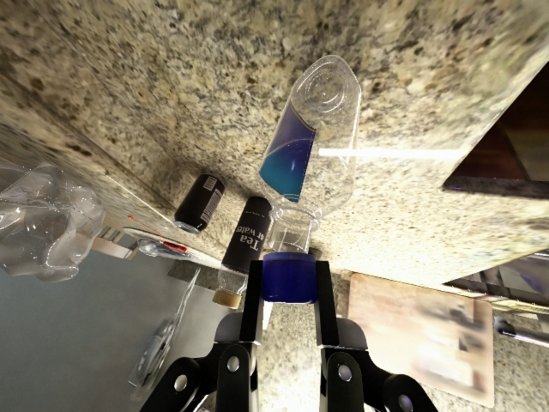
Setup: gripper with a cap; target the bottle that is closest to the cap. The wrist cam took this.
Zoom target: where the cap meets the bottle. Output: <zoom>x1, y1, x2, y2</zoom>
<zoom>240, 220, 350, 330</zoom>
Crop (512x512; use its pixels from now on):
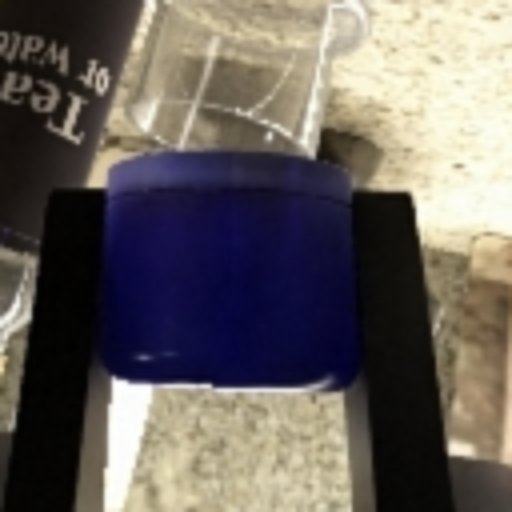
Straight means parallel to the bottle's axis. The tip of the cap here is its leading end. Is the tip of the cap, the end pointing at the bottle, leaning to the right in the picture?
No
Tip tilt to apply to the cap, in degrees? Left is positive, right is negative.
-13.3°
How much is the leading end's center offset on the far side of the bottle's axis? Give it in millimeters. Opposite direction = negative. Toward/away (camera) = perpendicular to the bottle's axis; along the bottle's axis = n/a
0.0
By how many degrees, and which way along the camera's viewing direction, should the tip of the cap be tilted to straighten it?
2.9° away from the camera
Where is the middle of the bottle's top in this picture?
(217, 136)
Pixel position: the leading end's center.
(229, 176)
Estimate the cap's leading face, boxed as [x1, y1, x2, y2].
[106, 148, 354, 198]
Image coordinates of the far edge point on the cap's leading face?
(221, 197)
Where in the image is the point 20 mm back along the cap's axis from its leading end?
(228, 354)
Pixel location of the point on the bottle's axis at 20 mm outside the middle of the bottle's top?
(177, 298)
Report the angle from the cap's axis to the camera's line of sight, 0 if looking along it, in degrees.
79.1°
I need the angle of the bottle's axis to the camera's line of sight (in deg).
73.5°
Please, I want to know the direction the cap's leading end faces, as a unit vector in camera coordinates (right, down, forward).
[0.04, -0.89, 0.45]
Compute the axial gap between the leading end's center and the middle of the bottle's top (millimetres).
4.6 mm
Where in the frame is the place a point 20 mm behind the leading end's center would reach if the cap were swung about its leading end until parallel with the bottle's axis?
(188, 347)
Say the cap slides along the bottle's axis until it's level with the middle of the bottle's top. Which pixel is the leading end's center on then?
(237, 141)
